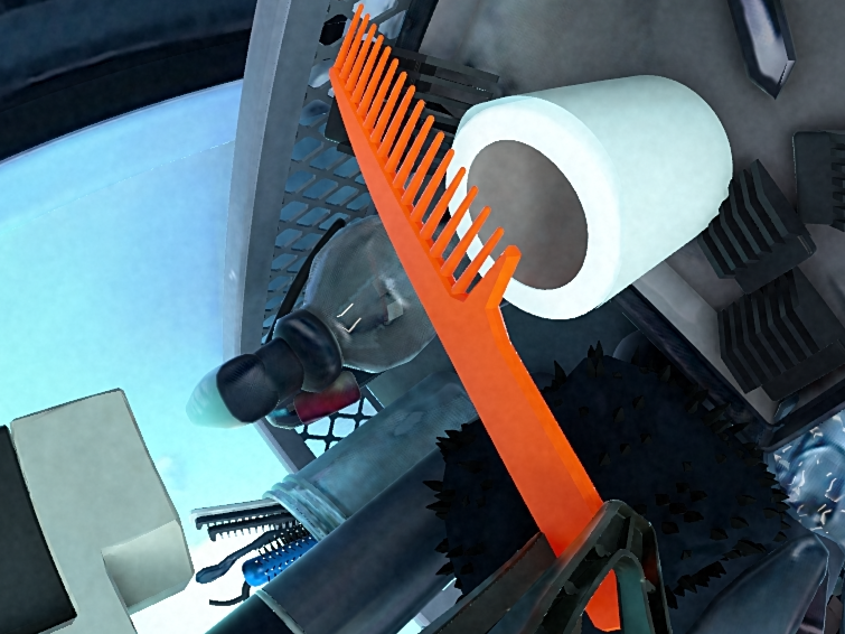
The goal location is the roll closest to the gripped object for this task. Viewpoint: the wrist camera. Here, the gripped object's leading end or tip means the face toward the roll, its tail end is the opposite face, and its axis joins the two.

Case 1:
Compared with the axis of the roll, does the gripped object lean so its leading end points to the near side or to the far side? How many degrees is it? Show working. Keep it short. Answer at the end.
Leading end at (465, 266)
10 mm back along its center line: (433, 272)
If it were straight, that would be at (437, 281)
The difference has a component of 1.4 px to the far side
At about 2.32 px/mm, that's 1.4 / 2.32 = 0.6 mm
Its tail end leans asin(0.6 / 10) = 3° that way, so its leading end points to the near side
So: Near side, 3°
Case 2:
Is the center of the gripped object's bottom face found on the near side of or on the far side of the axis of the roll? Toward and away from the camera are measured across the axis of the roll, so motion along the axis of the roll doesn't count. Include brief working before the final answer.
Leading end at (465, 266), roll at (519, 218)
Gap along the axis ≈ 27.5 mm
Pushed straight on, it lands at (530, 233)
Its miss has a component of 3.1 px to the near side
Scale that way ≈ 2.44 px/mm
Offset = 3.1 / 2.44 = 1.3 mm
So: Near side
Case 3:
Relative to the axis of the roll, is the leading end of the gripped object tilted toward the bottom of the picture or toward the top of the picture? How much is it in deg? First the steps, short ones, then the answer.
Leading end at (465, 266)
10 mm back along its center line: (433, 272)
If it were straight, that would be at (437, 281)
The difference has a component of 10.0 px toward the top of the picture
At about 3.96 px/mm, that's 10.0 / 3.96 = 2.5 mm
Its tail end leans asin(2.5 / 10) = 14° that way, so its leading end points toward the bottom of the picture
So: Down, 14°
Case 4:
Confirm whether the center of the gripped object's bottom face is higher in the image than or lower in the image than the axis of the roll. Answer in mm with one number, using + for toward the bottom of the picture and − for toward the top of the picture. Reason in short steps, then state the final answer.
Leading end at (465, 266), roll at (519, 218)
Gap along the axis ≈ 27.5 mm
Pushed straight on, it lands at (530, 233)
Its miss has a component of 17.7 px toward the bottom of the picture
Scale that way ≈ 3.38 px/mm
Offset = 17.7 / 3.38 = 5.2 mm
So: 5.2
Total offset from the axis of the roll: 5.4 mm
